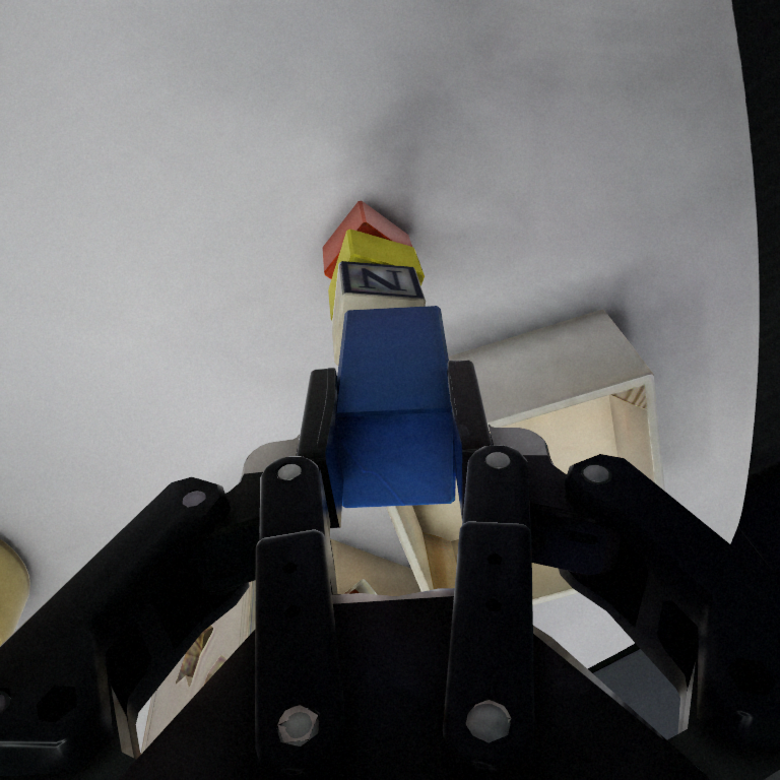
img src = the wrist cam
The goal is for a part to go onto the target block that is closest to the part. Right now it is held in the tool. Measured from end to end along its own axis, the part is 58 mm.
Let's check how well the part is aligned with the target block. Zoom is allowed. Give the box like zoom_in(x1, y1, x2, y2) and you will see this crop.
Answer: zoom_in(190, 170, 550, 530)
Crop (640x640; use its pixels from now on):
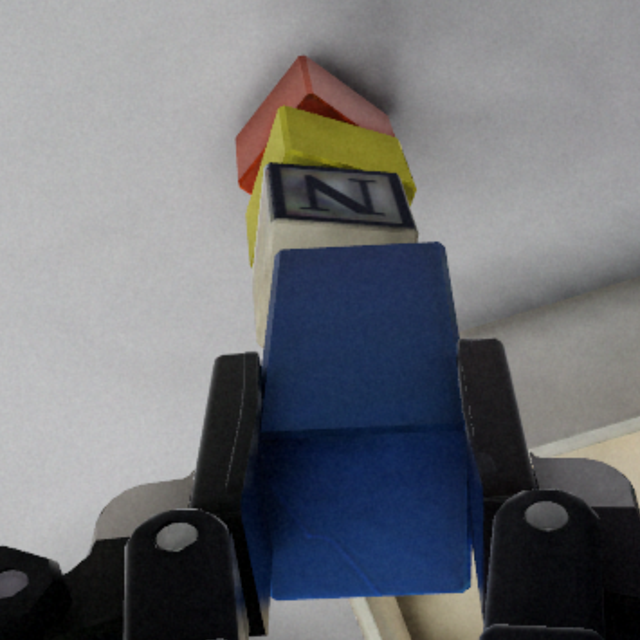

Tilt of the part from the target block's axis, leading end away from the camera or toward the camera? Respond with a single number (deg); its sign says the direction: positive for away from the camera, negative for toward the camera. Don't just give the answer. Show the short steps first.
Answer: Leading end at (362, 318)
50 mm back along its center line: (365, 484)
If it were straight, that would be at (401, 493)
The difference has a component of 14.6 px toward the camera
At about 5.48 px/mm, that's 14.6 / 5.48 = 2.7 mm
Its back end leans asin(2.7 / 50) = 3° that way, so its leading end points away from the camera
Answer: 3

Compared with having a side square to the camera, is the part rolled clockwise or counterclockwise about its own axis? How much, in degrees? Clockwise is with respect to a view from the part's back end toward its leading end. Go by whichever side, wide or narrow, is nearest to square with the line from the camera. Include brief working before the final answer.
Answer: Across its leading end, its midline runs from (279, 322) to (446, 314)
Square to the camera, that would run from (279, 320) to (446, 317)
So it's rolled about 2° counterclockwise
Answer: 2° counterclockwise

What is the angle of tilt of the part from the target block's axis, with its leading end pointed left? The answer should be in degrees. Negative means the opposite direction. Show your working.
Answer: Leading end at (362, 318)
50 mm back along its center line: (365, 484)
If it were straight, that would be at (401, 493)
The difference has a component of 33.4 px left
At about 6.99 px/mm, that's 33.4 / 6.99 = 4.8 mm
Its back end leans asin(4.8 / 50) = 6° that way, so its leading end points right
Answer: -6

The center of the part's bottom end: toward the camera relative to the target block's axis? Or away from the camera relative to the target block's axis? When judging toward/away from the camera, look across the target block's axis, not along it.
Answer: toward

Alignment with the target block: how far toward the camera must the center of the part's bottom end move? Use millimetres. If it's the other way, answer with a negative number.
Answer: -10.7

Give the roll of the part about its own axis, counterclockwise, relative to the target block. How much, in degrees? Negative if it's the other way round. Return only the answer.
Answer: 11

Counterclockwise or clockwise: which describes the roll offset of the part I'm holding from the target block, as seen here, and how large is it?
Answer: Counterclockwise, 11°.
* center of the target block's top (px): (336, 291)
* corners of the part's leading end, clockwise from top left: (272, 248), (444, 239), (447, 385), (286, 392)
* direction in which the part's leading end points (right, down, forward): [0.00, -0.52, 0.85]
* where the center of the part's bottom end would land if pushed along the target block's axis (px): (345, 240)
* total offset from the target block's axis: 11.4 mm
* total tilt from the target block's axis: 6°
